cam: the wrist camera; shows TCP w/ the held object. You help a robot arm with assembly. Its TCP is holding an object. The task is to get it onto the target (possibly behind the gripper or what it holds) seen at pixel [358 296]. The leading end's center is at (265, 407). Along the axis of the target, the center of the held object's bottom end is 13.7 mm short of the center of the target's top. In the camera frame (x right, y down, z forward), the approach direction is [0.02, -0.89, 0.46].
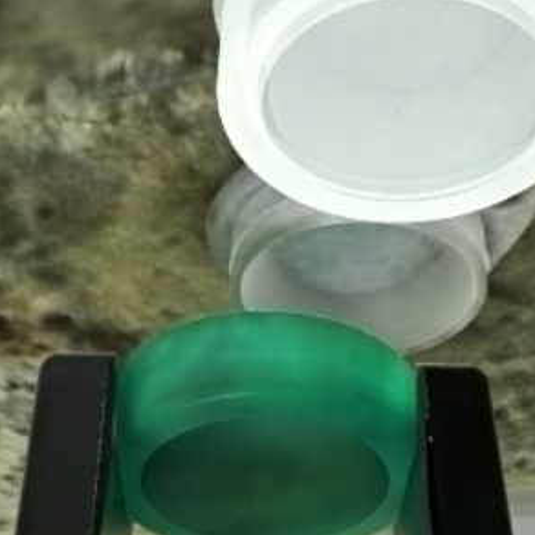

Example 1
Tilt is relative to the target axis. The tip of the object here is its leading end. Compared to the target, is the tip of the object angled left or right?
Left.
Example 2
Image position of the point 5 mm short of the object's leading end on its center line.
(265, 449)
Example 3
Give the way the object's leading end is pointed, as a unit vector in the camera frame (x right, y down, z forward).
[-0.01, -0.84, 0.55]
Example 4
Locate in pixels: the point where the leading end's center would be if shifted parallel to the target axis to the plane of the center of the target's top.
(269, 290)
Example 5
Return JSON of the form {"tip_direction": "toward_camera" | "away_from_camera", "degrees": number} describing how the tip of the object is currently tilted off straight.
{"tip_direction": "away_from_camera", "degrees": 6}
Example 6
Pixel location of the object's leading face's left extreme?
(109, 408)
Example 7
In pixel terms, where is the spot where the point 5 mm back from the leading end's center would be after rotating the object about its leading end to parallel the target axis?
(263, 452)
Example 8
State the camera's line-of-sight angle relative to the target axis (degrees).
56°
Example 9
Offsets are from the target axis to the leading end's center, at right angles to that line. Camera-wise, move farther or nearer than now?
Farther
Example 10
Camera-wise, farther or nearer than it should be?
Nearer
